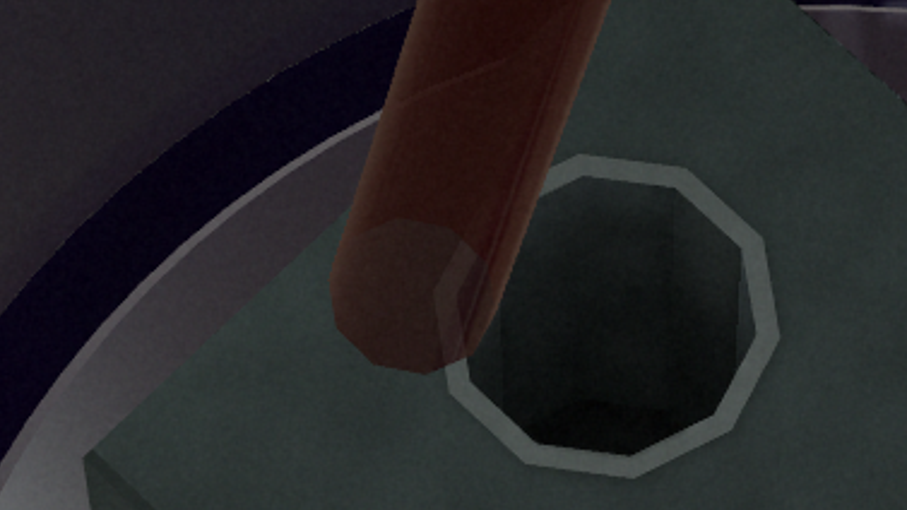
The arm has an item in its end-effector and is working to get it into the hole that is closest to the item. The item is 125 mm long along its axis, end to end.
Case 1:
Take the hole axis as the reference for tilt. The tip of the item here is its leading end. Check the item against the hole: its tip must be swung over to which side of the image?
Right
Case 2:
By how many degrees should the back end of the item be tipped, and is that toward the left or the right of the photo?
9°, toward the left.
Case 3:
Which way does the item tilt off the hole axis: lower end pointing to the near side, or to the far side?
Near side
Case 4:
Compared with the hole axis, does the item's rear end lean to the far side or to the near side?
Far side
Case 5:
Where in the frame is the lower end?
x=412, y=295
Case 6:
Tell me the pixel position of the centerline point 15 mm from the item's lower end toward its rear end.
x=476, y=109
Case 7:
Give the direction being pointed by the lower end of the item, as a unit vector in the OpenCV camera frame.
[-0.08, 0.40, 0.91]
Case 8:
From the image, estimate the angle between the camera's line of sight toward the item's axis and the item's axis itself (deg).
24
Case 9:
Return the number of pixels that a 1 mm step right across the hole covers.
30.6
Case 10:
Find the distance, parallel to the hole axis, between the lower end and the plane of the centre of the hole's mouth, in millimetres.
1.8 mm
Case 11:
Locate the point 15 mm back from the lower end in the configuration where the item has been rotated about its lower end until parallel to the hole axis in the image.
x=404, y=129
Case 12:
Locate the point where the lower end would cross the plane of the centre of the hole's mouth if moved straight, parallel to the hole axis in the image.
x=412, y=315
